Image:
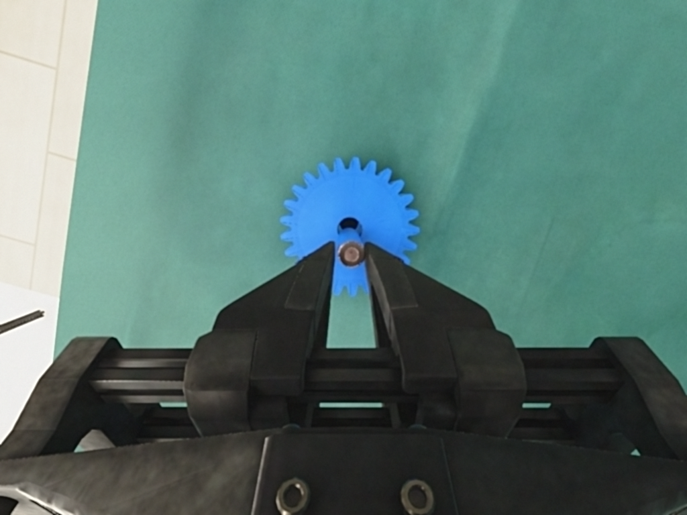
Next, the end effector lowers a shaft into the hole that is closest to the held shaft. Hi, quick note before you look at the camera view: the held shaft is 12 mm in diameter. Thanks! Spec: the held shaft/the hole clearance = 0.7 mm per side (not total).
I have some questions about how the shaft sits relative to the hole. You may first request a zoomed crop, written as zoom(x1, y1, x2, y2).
zoom(270, 180, 370, 280)
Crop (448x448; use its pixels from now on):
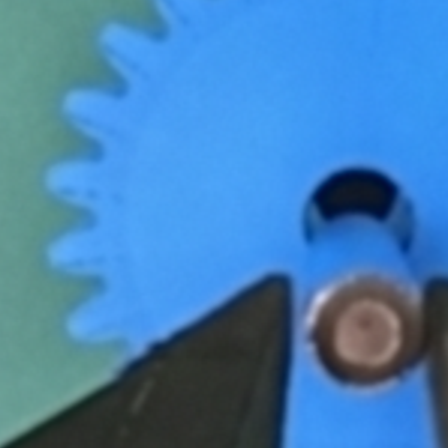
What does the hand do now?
Move the shaft 1 mm right and 5 mm up in the image. Then slide it straight in.
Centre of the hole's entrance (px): (359,221)
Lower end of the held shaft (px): (353,259)
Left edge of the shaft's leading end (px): (307,260)
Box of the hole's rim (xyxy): [306, 169, 411, 273]
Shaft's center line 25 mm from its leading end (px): (359,291)
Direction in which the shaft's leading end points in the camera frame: [-0.01, -0.20, 0.98]
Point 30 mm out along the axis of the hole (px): (363,251)
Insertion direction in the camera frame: [0.00, -0.19, 0.98]
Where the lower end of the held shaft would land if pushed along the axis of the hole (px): (353,258)
